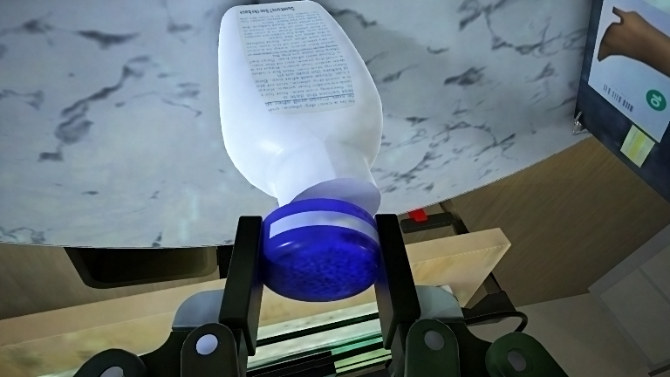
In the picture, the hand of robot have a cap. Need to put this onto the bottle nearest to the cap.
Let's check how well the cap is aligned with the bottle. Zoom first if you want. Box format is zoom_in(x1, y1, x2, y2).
zoom_in(180, 120, 410, 350)
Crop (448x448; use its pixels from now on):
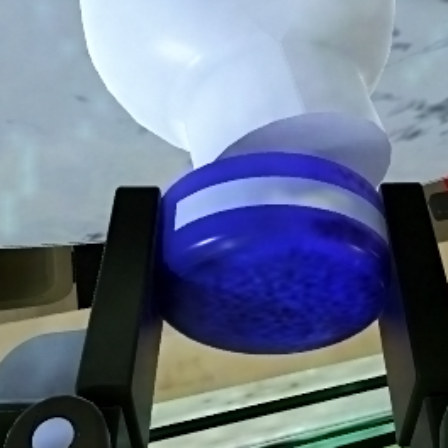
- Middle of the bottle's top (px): [298, 180]
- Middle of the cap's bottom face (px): [271, 224]
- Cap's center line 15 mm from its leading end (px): [272, 301]
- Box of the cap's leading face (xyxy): [155, 150, 385, 282]
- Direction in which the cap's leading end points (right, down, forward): [-0.04, -0.74, 0.67]
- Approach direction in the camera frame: [-0.26, -0.74, 0.62]
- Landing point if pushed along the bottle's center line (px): [260, 187]
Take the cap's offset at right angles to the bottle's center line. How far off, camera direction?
2 mm too close to the camera.
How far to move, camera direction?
2 mm away from the camera.
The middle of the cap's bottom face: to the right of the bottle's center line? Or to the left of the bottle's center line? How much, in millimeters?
Left, 7 mm
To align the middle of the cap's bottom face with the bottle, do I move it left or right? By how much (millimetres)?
Right, 7 mm
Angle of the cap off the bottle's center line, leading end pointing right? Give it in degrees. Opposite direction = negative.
+12
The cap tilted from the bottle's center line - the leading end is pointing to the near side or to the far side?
Far side
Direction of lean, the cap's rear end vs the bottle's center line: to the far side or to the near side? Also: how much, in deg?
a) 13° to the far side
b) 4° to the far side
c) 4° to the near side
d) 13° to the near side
c
